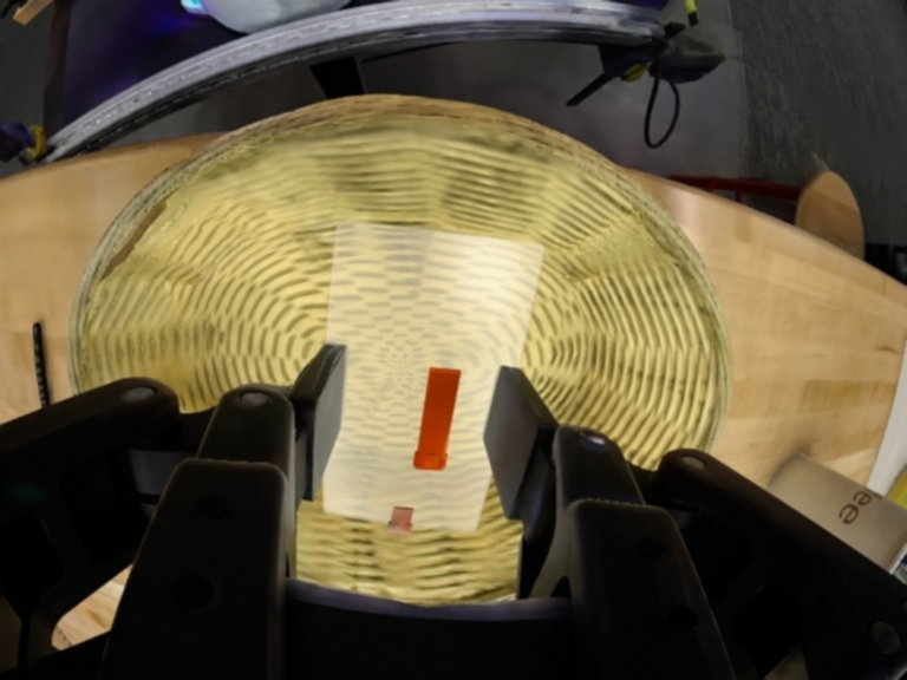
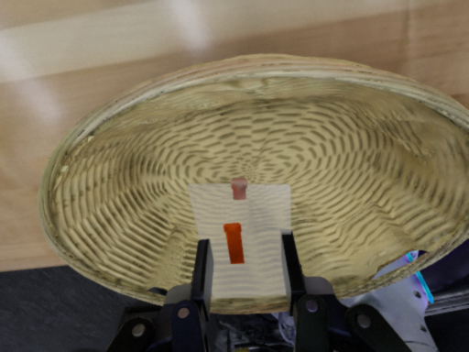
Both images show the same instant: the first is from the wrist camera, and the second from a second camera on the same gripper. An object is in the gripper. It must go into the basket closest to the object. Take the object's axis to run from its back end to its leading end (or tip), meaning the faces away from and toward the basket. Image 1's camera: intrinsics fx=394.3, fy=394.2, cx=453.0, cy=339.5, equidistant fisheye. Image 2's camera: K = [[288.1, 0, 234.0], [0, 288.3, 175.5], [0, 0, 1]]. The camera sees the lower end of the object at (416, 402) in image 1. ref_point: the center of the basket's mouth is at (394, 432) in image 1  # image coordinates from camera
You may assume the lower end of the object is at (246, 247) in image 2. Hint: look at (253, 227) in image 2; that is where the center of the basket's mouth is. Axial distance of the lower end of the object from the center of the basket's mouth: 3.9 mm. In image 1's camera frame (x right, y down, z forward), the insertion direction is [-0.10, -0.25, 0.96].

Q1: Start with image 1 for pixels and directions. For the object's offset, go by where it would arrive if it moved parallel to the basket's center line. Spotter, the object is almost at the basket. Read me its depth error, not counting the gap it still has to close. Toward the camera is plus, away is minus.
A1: +11.2 mm
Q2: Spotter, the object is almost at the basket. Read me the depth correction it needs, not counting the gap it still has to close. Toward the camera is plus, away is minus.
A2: -11.2 mm
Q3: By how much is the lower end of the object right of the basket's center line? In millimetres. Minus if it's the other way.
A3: 5.7
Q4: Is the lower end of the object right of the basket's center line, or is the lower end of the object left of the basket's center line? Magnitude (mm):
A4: right, 5.7 mm
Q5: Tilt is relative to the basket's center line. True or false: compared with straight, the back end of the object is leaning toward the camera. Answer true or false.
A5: false
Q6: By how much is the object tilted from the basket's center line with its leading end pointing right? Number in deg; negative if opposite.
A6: -1
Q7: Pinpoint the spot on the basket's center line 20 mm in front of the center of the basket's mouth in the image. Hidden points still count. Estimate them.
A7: (391, 471)
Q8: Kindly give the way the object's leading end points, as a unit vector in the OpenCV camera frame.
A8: [-0.11, -0.31, 0.94]
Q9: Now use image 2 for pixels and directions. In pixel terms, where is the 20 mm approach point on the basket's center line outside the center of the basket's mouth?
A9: (254, 258)
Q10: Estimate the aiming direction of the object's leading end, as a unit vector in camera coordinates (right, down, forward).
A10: [0.04, -0.56, 0.83]
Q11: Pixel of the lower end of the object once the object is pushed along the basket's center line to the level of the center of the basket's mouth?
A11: (245, 241)
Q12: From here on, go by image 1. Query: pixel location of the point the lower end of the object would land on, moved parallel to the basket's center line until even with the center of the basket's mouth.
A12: (416, 396)
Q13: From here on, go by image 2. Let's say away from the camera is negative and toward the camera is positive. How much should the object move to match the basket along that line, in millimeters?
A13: +11.8 mm
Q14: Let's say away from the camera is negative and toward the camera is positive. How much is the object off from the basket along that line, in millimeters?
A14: -11.8 mm
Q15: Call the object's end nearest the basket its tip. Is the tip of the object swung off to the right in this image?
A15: Yes.
